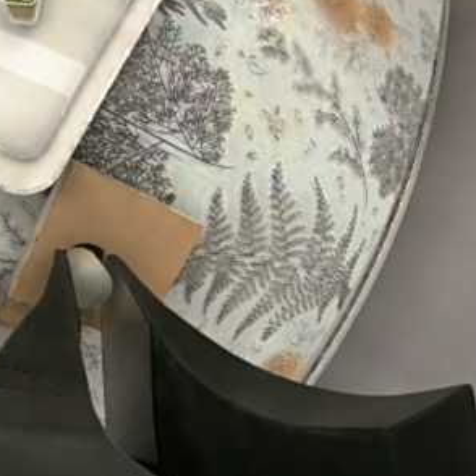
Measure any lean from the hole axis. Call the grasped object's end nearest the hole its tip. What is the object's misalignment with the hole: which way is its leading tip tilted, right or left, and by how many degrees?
Left, 3 degrees
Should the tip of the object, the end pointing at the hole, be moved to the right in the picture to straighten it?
Yes
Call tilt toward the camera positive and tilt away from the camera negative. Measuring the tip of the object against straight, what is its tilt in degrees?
-8°
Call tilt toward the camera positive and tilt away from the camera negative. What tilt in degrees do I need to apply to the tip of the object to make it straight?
+8°
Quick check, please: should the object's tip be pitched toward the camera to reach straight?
Yes
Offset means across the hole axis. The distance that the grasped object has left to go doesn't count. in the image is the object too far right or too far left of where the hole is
too far left
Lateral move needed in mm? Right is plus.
2.1 mm
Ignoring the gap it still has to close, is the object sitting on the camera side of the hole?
Yes
